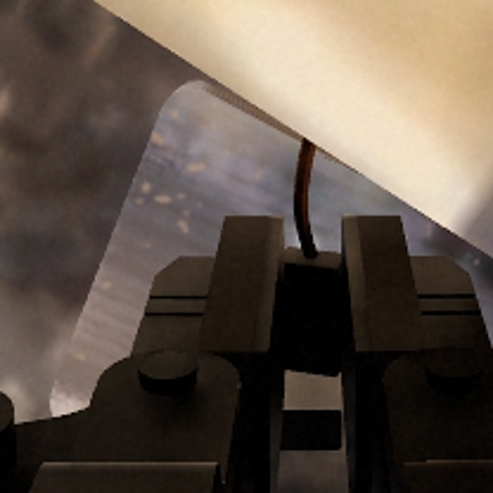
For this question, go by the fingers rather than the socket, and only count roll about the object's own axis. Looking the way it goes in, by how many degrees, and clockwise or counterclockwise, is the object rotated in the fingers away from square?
It's rotated 18° clockwise away from square.
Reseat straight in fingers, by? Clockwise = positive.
-18°
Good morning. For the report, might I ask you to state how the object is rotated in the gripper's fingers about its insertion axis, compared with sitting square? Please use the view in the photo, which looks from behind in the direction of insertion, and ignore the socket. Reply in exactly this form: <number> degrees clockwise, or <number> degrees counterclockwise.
18 degrees clockwise
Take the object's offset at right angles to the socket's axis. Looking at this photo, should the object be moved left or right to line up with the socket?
It should be moved left.
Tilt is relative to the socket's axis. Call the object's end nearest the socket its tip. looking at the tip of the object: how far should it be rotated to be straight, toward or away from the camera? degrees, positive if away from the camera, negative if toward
+5°
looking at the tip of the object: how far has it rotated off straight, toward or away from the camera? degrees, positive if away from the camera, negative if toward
-5°
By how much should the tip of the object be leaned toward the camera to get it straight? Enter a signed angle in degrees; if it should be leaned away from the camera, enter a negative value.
-5°
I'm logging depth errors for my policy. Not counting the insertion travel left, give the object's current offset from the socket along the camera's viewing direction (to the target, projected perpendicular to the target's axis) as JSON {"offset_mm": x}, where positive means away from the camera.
{"offset_mm": 3.4}
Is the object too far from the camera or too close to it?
Too far from the camera, by 3.4 mm.
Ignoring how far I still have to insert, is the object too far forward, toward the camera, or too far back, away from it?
It's too far back.
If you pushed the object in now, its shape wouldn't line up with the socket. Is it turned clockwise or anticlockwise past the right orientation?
It's turned clockwise past it.
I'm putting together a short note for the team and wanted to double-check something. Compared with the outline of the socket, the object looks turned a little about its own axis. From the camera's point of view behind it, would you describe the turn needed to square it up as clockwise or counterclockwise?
Counterclockwise
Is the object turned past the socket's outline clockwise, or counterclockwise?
clockwise
